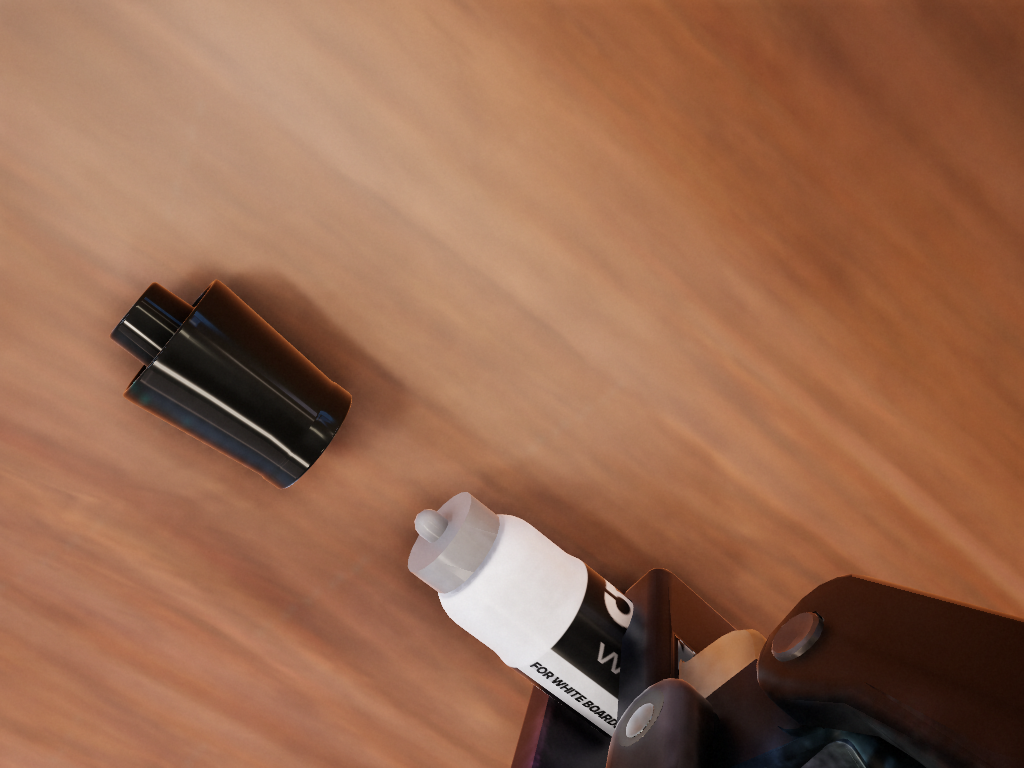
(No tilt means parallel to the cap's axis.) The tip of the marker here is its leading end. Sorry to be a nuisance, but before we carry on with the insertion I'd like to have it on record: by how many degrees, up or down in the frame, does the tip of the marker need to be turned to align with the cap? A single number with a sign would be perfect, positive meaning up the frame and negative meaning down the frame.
-1.5°

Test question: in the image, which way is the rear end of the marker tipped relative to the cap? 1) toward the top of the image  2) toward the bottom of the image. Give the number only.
2

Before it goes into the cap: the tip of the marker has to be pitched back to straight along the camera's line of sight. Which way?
Toward the lens

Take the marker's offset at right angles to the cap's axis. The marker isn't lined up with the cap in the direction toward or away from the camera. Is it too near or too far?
Too near

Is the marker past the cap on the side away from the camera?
No
